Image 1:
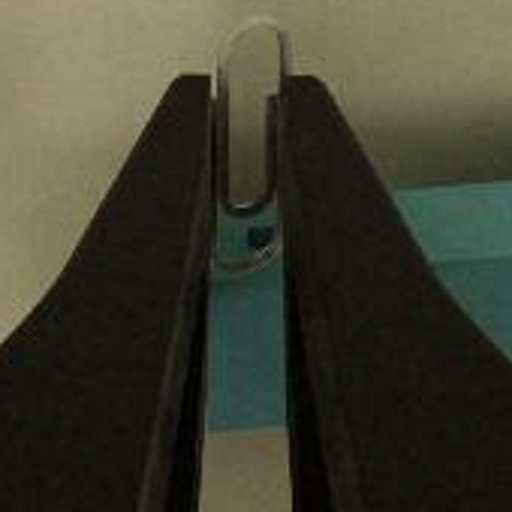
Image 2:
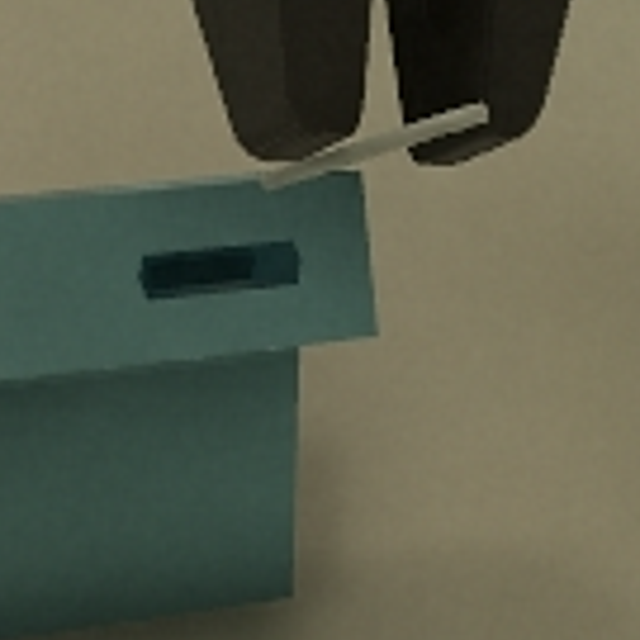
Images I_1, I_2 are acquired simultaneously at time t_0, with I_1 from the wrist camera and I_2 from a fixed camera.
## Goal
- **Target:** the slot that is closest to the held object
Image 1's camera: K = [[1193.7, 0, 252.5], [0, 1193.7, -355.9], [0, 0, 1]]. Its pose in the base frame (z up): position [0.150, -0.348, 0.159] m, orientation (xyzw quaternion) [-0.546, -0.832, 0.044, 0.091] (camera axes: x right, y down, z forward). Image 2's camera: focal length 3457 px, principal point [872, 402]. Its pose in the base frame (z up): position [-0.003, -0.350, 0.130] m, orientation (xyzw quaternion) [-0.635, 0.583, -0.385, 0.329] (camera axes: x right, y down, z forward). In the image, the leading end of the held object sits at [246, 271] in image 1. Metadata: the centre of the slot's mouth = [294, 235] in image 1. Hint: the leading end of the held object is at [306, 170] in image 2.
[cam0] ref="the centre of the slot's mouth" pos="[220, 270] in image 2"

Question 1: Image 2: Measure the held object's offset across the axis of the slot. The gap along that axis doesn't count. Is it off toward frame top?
Yes
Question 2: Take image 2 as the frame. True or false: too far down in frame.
False
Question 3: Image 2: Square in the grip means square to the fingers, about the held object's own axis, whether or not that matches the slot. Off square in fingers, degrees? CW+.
-18°
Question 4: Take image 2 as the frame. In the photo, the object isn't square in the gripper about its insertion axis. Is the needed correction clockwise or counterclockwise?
Clockwise
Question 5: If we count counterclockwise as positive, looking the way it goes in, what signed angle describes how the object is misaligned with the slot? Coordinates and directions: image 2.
12°
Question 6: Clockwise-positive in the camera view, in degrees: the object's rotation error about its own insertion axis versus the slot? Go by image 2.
-12°
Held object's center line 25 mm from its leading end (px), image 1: [248, 56]
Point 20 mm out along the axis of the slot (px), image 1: [296, 60]
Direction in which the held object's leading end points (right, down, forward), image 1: [-0.01, 0.93, 0.35]
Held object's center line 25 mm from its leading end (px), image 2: [431, 128]
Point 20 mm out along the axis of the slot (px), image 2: [313, 279]
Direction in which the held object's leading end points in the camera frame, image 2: [-0.41, 0.03, 0.91]
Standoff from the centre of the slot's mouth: 1.2 mm
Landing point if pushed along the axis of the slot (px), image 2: [300, 170]
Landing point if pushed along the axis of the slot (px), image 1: [246, 282]
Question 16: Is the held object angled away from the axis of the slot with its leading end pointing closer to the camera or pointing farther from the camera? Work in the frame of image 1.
Farther
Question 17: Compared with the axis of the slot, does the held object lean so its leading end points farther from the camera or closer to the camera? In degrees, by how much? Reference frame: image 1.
Farther, 5°
